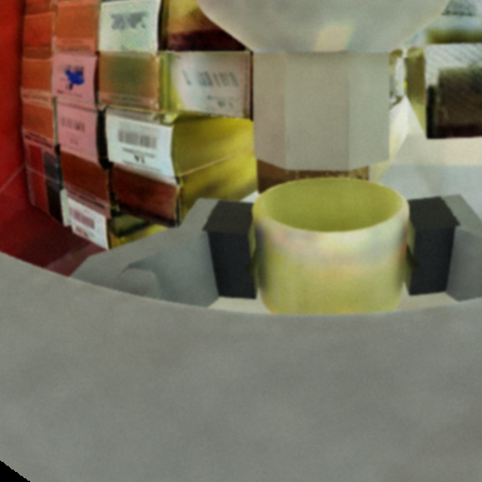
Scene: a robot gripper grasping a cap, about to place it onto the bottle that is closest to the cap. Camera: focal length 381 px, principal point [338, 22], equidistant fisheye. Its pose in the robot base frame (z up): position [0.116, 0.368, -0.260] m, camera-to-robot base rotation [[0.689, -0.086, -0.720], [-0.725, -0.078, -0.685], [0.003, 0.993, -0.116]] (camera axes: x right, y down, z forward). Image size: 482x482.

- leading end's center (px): [330, 200]
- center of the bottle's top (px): [322, 153]
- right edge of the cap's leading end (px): [408, 197]
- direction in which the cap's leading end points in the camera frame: [0.00, -1.00, 0.07]
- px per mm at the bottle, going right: 4.8
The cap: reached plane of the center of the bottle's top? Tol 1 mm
no
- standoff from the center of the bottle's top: 11.1 mm
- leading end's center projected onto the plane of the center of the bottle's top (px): [330, 152]
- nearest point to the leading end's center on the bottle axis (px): [323, 203]
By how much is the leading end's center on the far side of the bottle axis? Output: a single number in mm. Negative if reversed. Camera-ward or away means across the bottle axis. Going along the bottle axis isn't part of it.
1.8
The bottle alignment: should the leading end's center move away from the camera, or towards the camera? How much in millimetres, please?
1.8 mm towards
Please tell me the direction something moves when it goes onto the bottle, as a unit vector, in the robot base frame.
[0.00, 0.00, -1.00]
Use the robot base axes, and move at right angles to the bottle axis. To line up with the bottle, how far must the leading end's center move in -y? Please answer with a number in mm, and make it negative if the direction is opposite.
-2.4
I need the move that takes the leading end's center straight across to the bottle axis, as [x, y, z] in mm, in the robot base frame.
[0.3, 2.4, 0.0]
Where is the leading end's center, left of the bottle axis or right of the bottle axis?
right
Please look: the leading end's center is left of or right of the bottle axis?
right
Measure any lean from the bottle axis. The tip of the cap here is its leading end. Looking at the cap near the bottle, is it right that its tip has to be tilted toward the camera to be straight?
No
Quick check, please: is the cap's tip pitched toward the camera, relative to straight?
Yes
